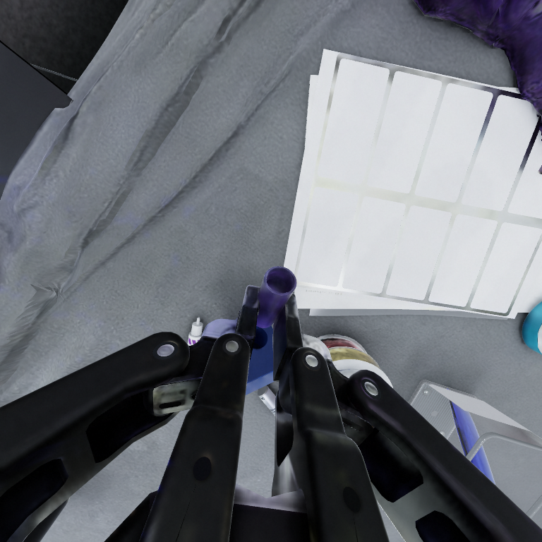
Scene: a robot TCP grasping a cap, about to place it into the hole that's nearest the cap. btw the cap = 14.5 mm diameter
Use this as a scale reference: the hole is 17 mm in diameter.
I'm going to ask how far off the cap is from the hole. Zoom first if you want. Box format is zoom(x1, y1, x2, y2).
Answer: zoom(150, 220, 330, 400)
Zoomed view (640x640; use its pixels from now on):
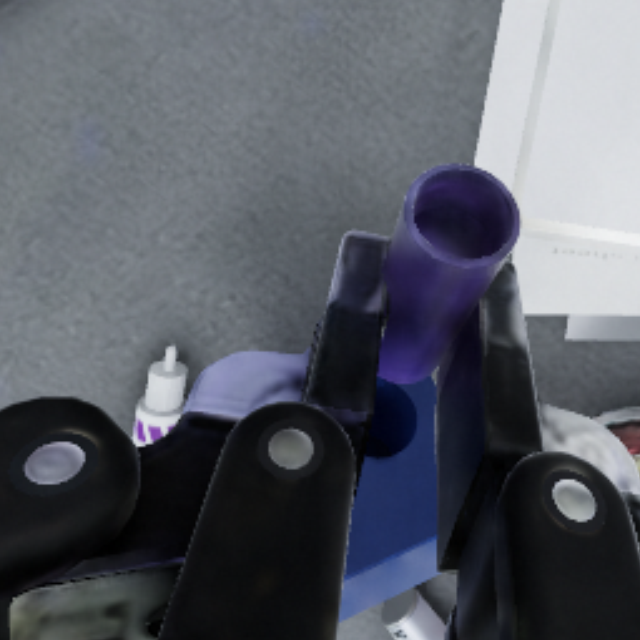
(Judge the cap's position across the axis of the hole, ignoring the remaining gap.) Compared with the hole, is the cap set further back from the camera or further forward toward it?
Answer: Further forward
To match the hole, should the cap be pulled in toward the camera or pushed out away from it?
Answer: Pushed out
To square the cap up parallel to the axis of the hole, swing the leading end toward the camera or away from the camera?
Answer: toward
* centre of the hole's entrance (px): (377, 417)
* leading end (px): (402, 342)
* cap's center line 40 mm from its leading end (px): (453, 232)
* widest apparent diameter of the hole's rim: 82 px
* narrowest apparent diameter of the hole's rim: 78 px
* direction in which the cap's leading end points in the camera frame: [-0.19, 0.53, 0.83]
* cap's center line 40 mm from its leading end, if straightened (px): (456, 182)
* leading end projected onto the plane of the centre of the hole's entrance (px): (373, 426)
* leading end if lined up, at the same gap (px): (405, 332)
